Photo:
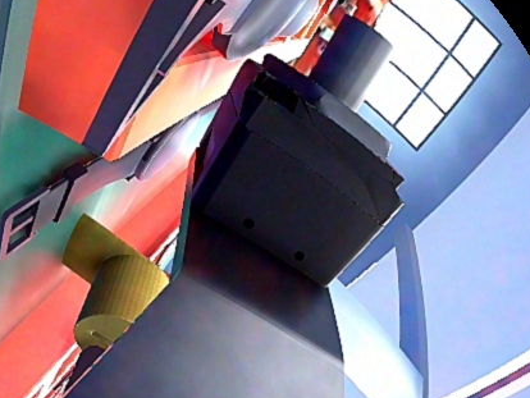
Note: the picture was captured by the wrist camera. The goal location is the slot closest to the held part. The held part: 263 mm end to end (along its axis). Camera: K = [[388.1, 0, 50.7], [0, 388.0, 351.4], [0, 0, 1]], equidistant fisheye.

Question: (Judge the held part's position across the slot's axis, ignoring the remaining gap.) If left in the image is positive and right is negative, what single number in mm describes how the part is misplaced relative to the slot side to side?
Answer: +2 mm

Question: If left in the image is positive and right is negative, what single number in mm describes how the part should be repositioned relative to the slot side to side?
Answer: -2 mm

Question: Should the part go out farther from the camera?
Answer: No

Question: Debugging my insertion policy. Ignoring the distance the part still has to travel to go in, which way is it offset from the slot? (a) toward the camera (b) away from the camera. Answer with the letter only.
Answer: b

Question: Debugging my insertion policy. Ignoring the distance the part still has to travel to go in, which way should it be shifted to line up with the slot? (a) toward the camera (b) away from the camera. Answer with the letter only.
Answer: a
